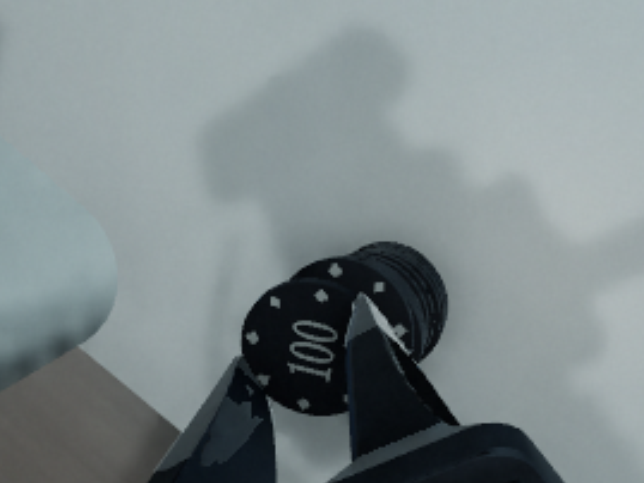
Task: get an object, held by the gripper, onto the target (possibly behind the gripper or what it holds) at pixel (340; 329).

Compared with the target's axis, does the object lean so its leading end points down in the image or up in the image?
Up
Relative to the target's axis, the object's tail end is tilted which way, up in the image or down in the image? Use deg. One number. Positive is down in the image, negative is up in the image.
10
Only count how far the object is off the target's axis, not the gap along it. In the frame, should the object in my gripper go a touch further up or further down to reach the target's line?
up
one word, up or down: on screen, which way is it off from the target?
down
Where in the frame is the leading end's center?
(314,346)
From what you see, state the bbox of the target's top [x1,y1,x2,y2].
[273, 258, 411, 399]
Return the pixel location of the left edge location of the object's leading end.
(244,343)
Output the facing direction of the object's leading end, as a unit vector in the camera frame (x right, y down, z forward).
[0.19, -0.31, 0.93]
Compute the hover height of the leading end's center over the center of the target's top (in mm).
4.9 mm
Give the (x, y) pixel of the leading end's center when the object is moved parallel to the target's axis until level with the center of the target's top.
(320,340)
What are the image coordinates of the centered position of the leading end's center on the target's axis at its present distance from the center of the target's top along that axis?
(334,335)
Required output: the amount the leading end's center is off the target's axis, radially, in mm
6.5 mm
